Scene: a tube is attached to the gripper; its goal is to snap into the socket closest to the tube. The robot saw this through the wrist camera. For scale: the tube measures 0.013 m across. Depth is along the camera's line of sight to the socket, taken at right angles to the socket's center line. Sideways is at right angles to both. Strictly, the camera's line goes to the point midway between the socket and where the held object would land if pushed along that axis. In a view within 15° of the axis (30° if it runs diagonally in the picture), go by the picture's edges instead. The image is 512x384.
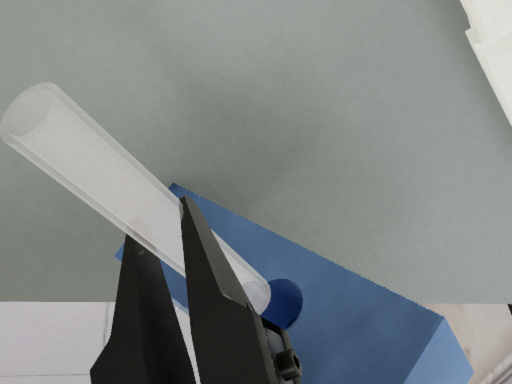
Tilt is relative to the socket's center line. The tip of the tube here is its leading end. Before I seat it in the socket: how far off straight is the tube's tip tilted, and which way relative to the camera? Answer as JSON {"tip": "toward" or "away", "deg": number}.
{"tip": "away", "deg": 5}
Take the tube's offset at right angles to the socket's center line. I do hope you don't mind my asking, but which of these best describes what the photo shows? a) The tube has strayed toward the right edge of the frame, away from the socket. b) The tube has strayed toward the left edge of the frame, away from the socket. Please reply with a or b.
b
